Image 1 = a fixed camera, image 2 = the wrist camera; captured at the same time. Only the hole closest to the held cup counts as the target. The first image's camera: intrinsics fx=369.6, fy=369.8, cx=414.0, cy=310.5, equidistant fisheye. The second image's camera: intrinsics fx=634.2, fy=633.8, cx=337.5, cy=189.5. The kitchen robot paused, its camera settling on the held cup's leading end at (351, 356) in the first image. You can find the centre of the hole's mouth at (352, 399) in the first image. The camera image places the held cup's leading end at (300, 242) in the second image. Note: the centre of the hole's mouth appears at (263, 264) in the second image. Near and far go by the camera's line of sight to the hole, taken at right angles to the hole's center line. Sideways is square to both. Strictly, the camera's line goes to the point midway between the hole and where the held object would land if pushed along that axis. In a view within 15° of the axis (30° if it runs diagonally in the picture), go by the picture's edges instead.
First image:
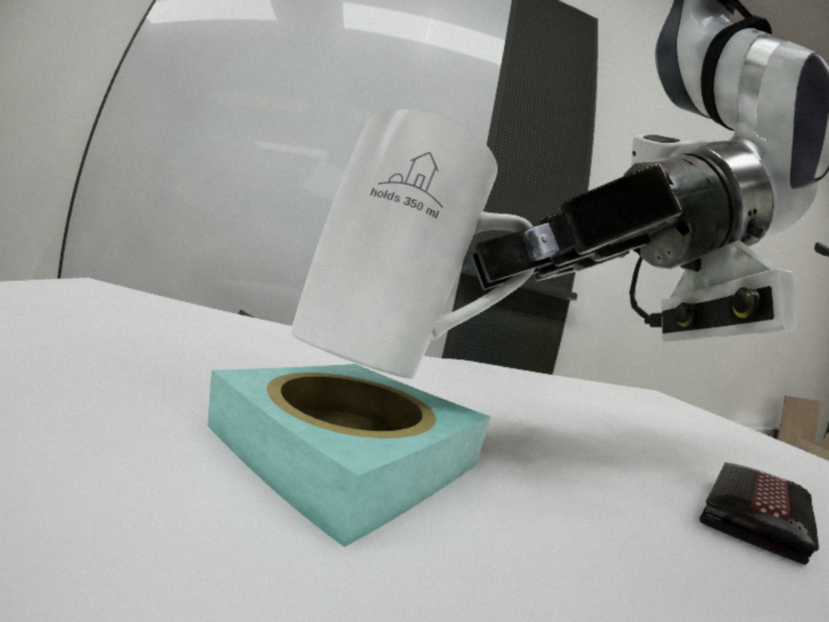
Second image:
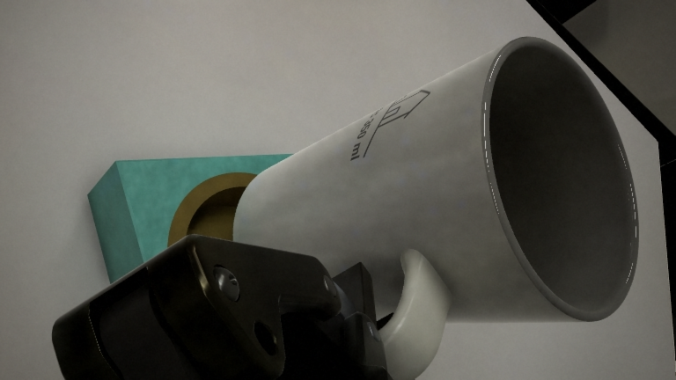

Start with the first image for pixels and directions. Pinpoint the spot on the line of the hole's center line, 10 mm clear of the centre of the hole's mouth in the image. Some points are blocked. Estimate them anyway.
(355, 382)

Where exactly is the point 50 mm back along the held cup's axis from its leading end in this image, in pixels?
(383, 269)

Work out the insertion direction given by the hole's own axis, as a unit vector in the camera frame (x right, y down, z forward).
[-0.21, 0.98, 0.06]

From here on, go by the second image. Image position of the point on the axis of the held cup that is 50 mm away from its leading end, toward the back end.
(382, 221)

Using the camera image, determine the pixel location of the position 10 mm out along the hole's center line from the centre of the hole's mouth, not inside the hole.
(275, 256)

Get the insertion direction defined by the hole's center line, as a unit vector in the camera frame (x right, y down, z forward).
[-0.61, 0.42, 0.67]

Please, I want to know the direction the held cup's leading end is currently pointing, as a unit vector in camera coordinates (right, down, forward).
[-0.66, 0.22, 0.72]

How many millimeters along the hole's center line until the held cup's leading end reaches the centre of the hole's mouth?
23 mm

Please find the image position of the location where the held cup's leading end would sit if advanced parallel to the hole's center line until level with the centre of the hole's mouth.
(272, 260)

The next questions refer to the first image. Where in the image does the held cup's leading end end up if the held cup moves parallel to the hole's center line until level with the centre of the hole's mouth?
(344, 396)

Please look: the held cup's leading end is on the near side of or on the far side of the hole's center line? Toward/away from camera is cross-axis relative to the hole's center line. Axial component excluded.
far side

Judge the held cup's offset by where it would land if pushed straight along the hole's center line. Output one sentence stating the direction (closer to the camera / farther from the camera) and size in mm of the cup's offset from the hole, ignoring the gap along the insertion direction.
The cup is 3 mm farther from the camera.

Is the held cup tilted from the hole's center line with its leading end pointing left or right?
left

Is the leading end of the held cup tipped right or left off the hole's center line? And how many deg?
left, 8°

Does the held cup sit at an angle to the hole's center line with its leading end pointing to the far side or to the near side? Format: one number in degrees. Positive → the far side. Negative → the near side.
-9

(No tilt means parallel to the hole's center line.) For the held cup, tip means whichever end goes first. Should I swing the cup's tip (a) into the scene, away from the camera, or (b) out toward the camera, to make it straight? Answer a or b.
a

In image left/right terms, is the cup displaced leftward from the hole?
Yes

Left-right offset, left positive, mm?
5 mm
